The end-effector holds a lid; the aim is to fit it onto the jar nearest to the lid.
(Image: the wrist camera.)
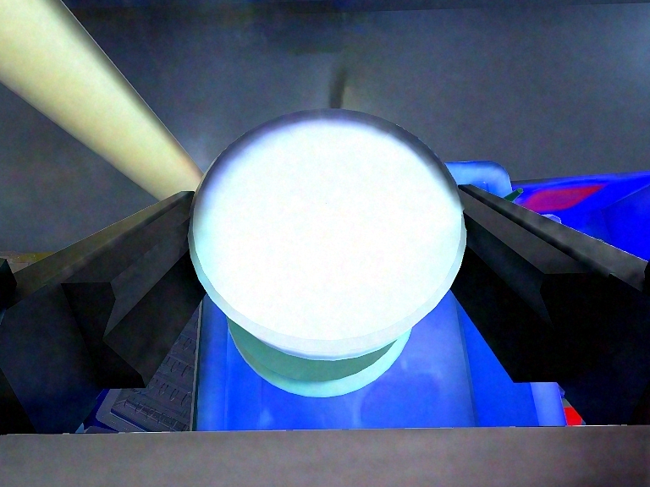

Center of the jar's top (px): (317, 277)
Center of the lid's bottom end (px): (327, 240)
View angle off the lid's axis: 26 degrees
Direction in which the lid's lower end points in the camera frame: [0.02, 0.43, 0.90]
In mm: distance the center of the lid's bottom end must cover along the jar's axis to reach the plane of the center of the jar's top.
Unclear from nearly end-on: roughly 8 to 19 mm. A side view would help.
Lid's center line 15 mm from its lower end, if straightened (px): (326, 222)
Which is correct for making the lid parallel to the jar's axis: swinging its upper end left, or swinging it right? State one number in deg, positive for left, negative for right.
0
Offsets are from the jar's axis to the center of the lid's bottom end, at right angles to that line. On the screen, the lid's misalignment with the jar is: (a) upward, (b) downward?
(a) upward
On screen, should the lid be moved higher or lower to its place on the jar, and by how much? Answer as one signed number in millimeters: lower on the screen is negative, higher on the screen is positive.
-9 mm
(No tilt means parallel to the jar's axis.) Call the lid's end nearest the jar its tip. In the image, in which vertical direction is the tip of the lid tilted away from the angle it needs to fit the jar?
Down
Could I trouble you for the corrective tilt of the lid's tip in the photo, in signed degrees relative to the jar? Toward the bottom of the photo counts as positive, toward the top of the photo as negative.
-9°
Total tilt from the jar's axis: 9 degrees
